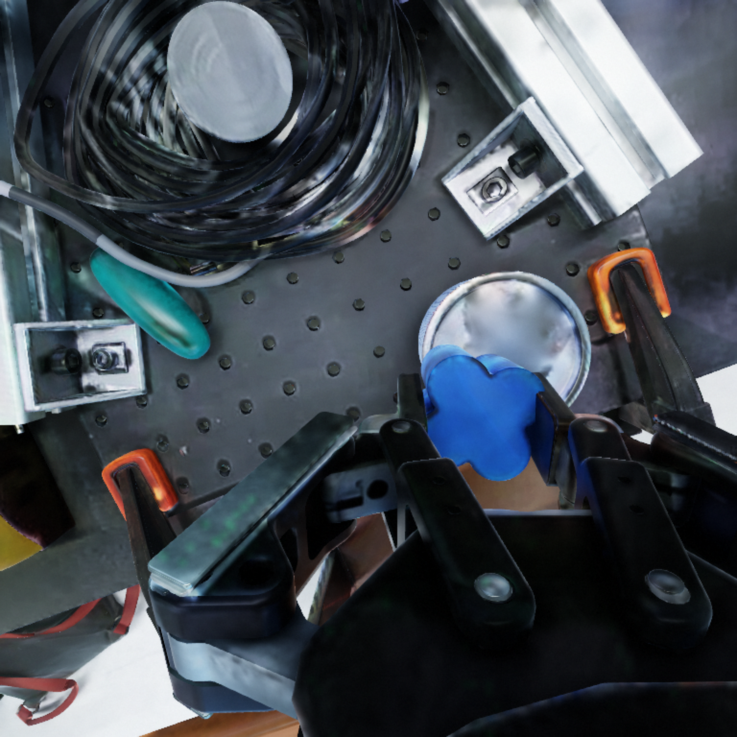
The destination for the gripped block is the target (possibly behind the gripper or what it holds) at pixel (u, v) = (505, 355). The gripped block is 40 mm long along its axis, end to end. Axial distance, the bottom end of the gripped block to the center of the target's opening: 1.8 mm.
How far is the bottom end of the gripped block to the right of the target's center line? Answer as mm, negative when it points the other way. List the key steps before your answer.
Leading end at [462, 394], target at [505, 355]
Gap along the axis ≈ 1.8 mm
Pushed straight in, it lands at [461, 394]
Its miss has a component of 42.1 px to the left
Scale that way ≈ 2.58 px/mm
Offset = 42.1 / 2.58 = 16.3 mm
Answer: -16.3
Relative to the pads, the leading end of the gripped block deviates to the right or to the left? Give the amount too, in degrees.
1° right
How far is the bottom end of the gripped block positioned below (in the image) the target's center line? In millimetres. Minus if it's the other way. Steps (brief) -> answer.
Leading end at [462, 394], target at [505, 355]
Gap along the axis ≈ 1.8 mm
Pushed straight in, it lands at [461, 394]
Its miss has a component of 38.9 px toward the bottom of the picture
Scale that way ≈ 2.52 px/mm
Offset = 38.9 / 2.52 = 15.4 mm
Answer: +15.4
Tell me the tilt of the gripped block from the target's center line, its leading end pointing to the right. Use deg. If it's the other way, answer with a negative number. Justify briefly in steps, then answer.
Leading end at [462, 394]
30 mm back along its center line: [474, 412]
If it were straight, that would be at [474, 412]
The difference has a component of 0.3 px to the right
At about 3.06 px/mm, that's 0.3 / 3.06 = 0.1 mm
Its tail end leans asin(0.1 / 30) = 0° that way
Answer: 0
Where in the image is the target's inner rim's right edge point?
[581, 356]
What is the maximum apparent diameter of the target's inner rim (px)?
152
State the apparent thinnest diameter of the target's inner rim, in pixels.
145
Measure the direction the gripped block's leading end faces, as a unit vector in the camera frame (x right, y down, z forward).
[0.05, -0.14, 0.99]
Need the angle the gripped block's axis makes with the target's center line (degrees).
0
